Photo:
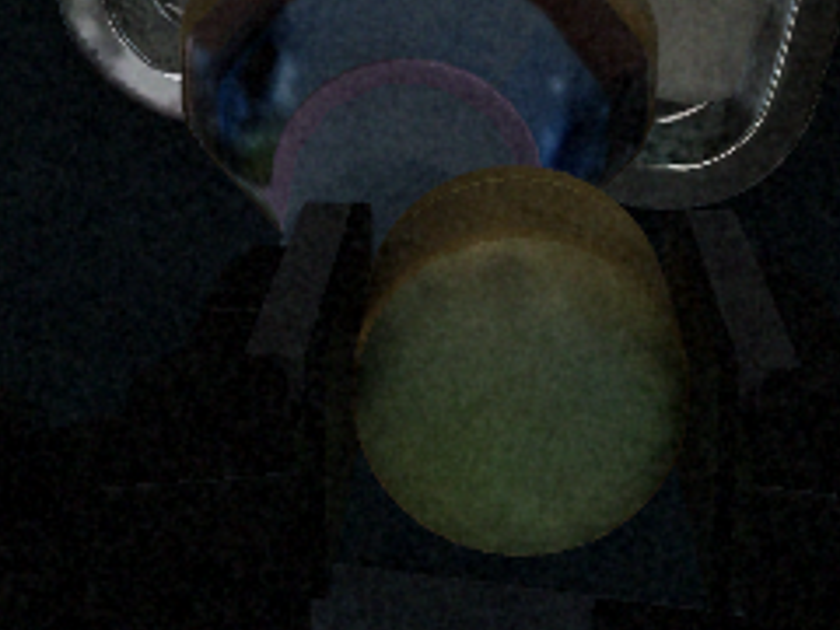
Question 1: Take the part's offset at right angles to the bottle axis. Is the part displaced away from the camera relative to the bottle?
No
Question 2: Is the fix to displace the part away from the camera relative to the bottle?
Yes
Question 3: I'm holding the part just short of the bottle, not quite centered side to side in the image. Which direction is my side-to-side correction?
Leftward.
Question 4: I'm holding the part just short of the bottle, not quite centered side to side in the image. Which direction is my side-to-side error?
Rightward.
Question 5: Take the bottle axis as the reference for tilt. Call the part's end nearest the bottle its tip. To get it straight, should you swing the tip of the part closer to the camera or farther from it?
closer
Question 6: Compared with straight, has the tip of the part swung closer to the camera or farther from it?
farther
